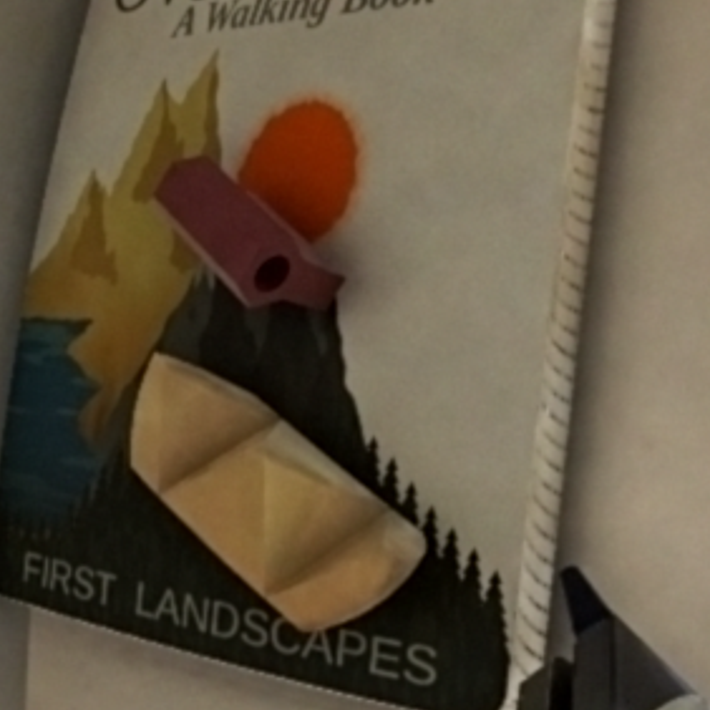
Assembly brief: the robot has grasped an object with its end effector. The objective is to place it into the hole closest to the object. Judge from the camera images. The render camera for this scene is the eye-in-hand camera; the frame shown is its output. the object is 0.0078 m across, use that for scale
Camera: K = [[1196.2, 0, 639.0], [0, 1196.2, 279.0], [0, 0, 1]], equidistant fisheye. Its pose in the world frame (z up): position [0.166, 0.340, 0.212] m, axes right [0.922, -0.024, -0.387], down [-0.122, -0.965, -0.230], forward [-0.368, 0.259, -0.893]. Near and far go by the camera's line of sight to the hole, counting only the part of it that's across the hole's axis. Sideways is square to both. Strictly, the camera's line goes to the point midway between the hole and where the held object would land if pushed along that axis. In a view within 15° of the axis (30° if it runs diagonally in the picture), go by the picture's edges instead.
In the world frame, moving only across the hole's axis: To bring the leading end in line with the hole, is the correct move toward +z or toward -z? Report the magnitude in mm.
0.7 mm -z
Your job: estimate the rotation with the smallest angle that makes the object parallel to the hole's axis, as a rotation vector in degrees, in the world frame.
[11, 13, 15]
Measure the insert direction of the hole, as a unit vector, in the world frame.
[-0.76, 0.65, 0.00]
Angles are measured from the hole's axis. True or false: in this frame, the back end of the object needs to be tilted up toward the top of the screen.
True
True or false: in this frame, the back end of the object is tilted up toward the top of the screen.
False
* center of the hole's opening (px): (272, 274)
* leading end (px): (567, 570)
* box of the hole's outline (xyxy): [253, 255, 290, 292]
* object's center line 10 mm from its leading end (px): (591, 619)
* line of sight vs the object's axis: 59.4 deg
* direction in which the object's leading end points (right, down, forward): [-0.40, -0.64, 0.66]
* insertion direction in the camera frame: [-0.72, -0.54, 0.45]
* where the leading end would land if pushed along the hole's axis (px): (264, 281)
